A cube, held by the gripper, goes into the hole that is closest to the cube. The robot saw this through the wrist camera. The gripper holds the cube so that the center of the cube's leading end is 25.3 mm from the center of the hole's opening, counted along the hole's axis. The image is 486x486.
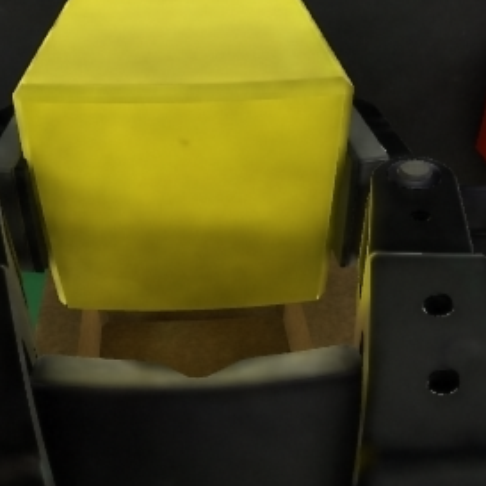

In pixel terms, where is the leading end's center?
[189, 229]
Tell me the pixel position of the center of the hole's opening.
[194, 343]
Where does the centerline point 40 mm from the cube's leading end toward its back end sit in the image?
[181, 70]
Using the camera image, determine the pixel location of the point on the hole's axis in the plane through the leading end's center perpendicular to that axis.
[190, 277]
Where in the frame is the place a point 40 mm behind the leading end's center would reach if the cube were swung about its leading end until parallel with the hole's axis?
[184, 72]
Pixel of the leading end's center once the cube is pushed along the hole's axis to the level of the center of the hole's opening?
[193, 297]
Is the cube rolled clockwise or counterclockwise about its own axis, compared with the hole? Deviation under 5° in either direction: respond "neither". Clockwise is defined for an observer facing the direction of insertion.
neither
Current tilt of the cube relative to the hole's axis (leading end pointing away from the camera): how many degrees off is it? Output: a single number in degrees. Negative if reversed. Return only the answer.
-1
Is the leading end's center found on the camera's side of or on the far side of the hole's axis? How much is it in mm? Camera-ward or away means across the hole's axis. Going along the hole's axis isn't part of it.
Far side, 14.3 mm
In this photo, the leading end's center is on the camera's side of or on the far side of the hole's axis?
Far side
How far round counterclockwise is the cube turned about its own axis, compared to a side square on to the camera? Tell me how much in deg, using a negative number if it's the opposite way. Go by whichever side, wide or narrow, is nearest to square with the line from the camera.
-1
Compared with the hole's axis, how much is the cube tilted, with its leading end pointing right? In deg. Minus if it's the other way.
1
